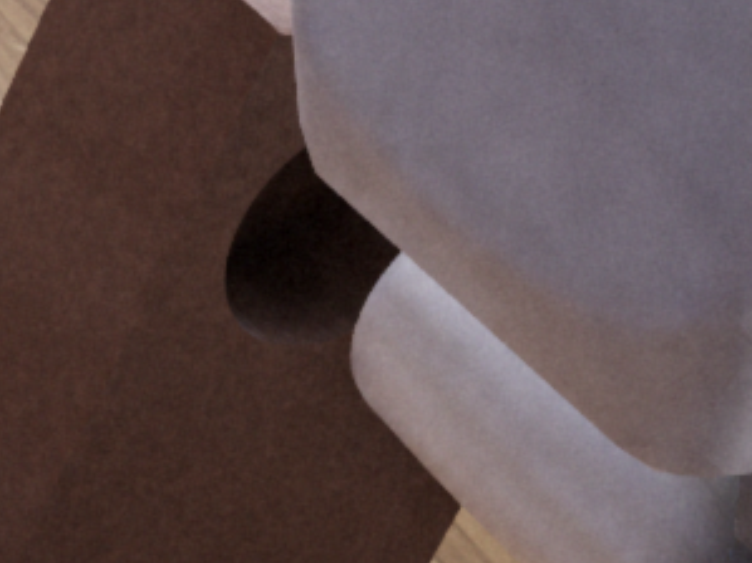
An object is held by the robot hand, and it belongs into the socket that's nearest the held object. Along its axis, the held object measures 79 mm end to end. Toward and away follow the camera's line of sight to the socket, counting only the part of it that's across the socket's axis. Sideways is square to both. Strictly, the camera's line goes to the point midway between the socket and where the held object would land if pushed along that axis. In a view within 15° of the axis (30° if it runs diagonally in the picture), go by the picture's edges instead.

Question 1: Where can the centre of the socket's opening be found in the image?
[349, 231]
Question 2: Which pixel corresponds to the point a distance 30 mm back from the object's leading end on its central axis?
[668, 488]
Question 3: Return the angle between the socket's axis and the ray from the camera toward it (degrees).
54°
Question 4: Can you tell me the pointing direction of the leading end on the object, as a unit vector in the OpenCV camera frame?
[-0.49, -0.52, 0.70]
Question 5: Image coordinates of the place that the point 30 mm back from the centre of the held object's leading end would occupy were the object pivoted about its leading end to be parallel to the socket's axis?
[670, 485]
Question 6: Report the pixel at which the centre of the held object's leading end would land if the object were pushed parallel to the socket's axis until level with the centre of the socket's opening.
[363, 204]
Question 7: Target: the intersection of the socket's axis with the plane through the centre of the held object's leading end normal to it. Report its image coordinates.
[453, 327]
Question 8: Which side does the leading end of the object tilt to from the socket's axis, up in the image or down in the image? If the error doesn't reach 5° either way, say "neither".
neither
